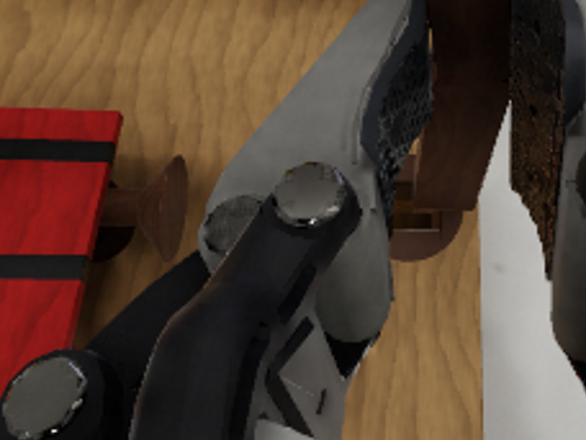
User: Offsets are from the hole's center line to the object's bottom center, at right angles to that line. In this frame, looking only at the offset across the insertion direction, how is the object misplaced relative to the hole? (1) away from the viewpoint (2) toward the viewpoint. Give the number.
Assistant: 1
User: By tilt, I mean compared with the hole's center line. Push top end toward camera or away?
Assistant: toward
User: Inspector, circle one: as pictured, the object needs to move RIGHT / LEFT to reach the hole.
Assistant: Left
